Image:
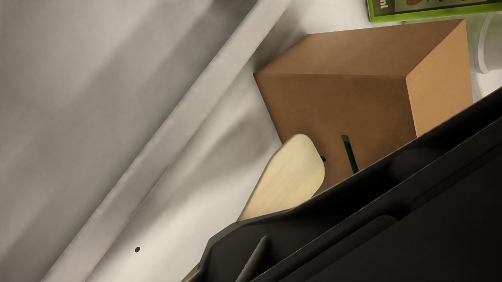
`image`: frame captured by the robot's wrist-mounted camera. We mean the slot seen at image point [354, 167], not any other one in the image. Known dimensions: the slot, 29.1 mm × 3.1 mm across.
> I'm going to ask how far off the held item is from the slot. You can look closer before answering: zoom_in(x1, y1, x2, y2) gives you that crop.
zoom_in(210, 40, 420, 250)
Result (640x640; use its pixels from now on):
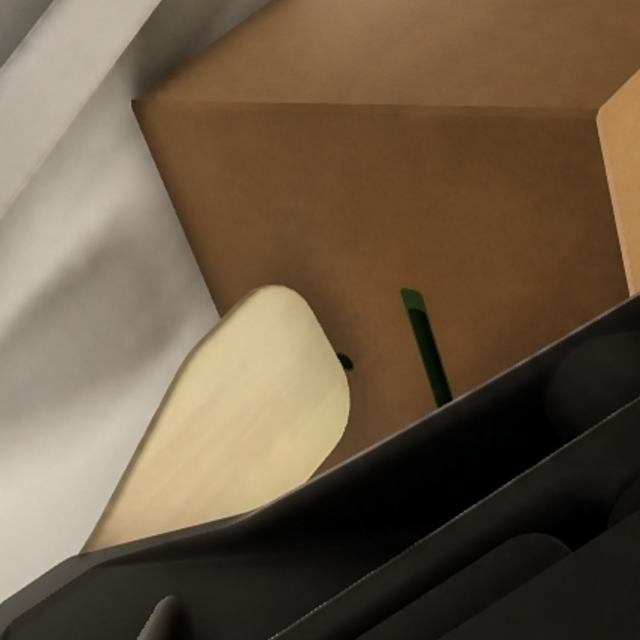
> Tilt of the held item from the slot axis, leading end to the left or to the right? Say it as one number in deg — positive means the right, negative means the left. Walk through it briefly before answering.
Leading end at (323, 337)
30 mm back along its center line: (205, 466)
If it were straight, that would be at (192, 463)
The difference has a component of 13.0 px to the right
At about 7.25 px/mm, that's 13.0 / 7.25 = 1.8 mm
Its tail end leans asin(1.8 / 30) = 3° that way, so its leading end points to the left
Answer: -3
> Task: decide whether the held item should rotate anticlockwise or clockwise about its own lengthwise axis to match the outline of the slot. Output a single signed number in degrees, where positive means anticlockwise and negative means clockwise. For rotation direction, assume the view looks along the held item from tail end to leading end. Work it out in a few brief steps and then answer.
Across its leading end, its midline runs from (294, 283) to (351, 388)
Matched to the slot, that would run from (304, 283) to (341, 387)
So it's rolled about 11° anticlockwise
Answer: -11
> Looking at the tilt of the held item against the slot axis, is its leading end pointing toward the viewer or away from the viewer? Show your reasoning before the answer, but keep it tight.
Leading end at (323, 337)
30 mm back along its center line: (205, 466)
If it were straight, that would be at (192, 463)
The difference has a component of 6.4 px toward the viewer
At about 2.81 px/mm, that's 6.4 / 2.81 = 2.3 mm
Its tail end leans asin(2.3 / 30) = 4° that way, so its leading end points away from the viewer
Answer: Away
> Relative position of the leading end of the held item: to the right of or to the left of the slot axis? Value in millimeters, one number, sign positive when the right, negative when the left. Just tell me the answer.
-17.4
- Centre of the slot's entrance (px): (440, 386)
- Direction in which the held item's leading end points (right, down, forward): [0.64, -0.58, 0.51]
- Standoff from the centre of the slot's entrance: 6.1 mm
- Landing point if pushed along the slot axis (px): (347, 313)
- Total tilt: 6°
